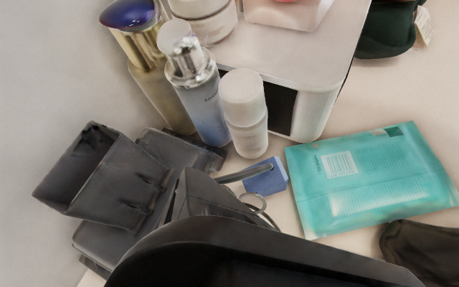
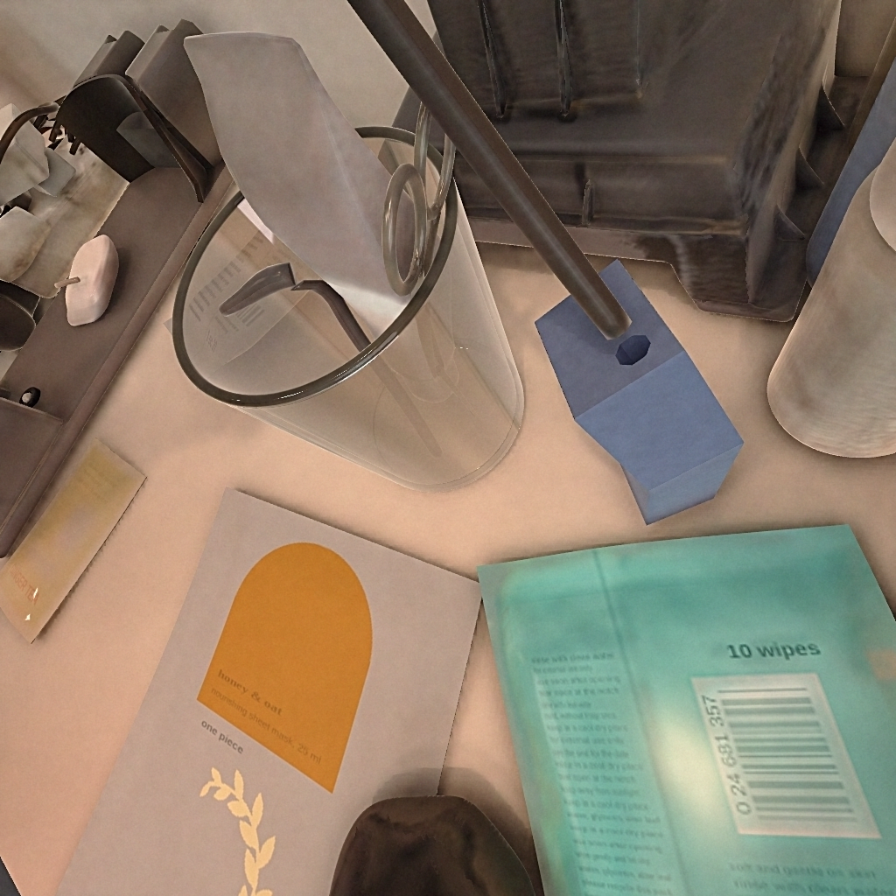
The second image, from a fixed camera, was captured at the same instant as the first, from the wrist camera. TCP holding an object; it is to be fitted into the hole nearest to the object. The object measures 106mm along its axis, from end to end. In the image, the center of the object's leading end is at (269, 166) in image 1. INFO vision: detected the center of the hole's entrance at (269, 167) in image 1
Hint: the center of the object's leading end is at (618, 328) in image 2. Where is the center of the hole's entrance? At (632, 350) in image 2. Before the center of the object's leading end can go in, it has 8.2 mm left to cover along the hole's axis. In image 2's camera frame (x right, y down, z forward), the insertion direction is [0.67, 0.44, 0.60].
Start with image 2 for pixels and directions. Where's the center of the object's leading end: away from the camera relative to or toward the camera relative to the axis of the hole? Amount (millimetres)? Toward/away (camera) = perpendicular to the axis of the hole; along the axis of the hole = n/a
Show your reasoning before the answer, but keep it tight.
Leading end at (618, 328), hole at (632, 350)
Gap along the axis ≈ 8.2 mm
Pushed straight in, it lands at (637, 354)
Its miss has a component of 6.4 px toward the camera
Scale that way ≈ 3.79 px/mm
Offset = 6.4 / 3.79 = 1.7 mm
So: toward, 1.7 mm
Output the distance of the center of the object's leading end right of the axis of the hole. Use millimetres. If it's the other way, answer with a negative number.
+0.2
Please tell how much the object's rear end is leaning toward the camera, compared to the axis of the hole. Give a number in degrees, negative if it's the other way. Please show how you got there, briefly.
If it were straight, the object would be seen about 48° from end-on
It's seen about 59° from end-on
Its rear end leans 59 - 48 = 11° away from the camera, so its leading end points toward the camera
So: -11
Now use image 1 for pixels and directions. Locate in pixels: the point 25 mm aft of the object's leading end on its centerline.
(257, 169)
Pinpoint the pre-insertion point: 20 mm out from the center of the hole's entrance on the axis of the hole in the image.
(265, 168)
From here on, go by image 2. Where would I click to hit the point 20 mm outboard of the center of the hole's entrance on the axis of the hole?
(580, 281)
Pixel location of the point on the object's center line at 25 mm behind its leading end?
(536, 213)
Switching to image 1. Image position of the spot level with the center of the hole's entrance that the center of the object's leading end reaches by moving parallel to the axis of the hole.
(271, 166)
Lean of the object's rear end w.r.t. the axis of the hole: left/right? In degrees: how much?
left, 11°
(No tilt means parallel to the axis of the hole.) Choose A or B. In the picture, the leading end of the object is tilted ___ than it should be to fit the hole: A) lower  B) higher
B
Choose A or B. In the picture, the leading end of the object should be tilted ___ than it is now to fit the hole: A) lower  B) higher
A
